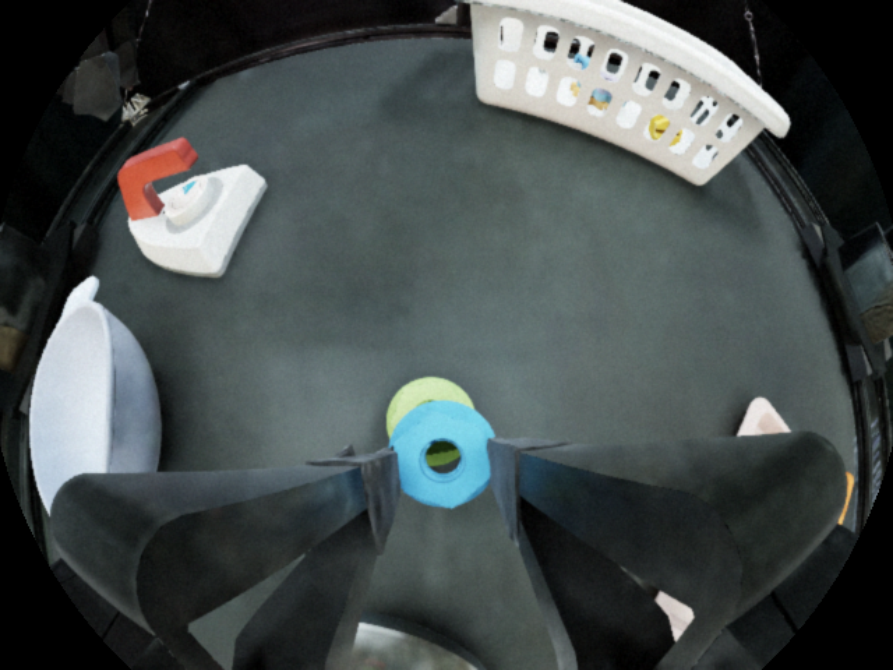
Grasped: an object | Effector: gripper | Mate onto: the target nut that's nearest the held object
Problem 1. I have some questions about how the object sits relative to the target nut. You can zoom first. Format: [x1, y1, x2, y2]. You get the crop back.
[260, 330, 510, 580]
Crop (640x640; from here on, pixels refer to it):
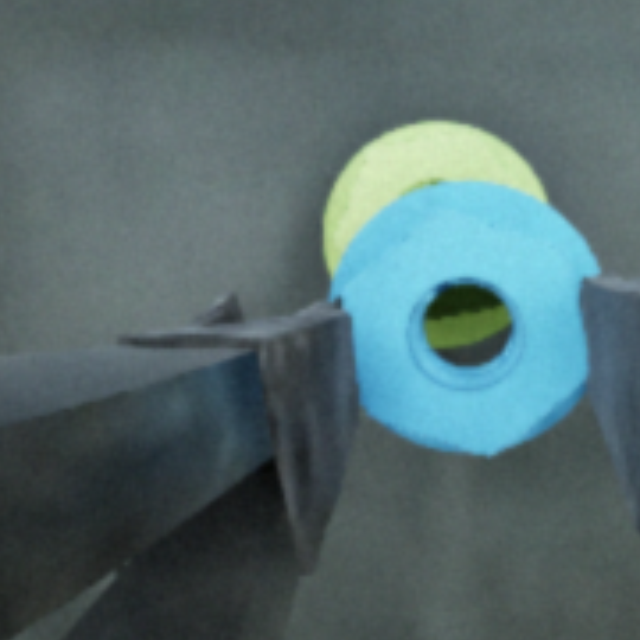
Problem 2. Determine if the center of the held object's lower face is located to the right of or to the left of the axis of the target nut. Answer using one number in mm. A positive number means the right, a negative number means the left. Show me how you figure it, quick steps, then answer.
Bottom at (468, 318), target nut at (436, 225)
Gap along the axis ≈ 7.5 mm
Pushed straight on, it lands at (466, 317)
Its miss has a component of 30.9 px to the right
Scale that way ≈ 7.57 px/mm
Offset = 30.9 / 7.57 = 4.1 mm
=> 4.1
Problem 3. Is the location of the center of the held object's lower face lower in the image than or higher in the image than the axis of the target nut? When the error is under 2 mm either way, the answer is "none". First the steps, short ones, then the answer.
Bottom at (468, 318), target nut at (436, 225)
Gap along the axis ≈ 7.5 mm
Pushed straight on, it lands at (466, 317)
Its miss has a component of 92.0 px toward the bottom of the picture
Scale that way ≈ 7.44 px/mm
Offset = 92.0 / 7.44 = 12.4 mm
=> Lower
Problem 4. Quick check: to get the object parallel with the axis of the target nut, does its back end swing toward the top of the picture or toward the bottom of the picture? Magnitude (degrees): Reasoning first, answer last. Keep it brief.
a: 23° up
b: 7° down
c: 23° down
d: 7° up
Bottom at (468, 318)
10 mm back along its center line: (466, 331)
If it were straight, that would be at (469, 319)
The difference has a component of 11.6 px toward the bottom of the picture
At about 8.88 px/mm, that's 11.6 / 8.88 = 1.3 mm
Its back end leans asin(1.3 / 10) = 7° that way, so its bottom points toward the top of the picture
=> d
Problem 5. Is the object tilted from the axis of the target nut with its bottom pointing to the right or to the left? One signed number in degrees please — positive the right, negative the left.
2
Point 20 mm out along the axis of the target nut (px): (433, 206)
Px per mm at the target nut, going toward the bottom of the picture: 7.4
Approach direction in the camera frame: [-0.03, 0.36, 0.93]
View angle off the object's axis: 8°
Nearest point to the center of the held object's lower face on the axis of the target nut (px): (435, 219)
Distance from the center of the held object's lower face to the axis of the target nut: 13.0 mm
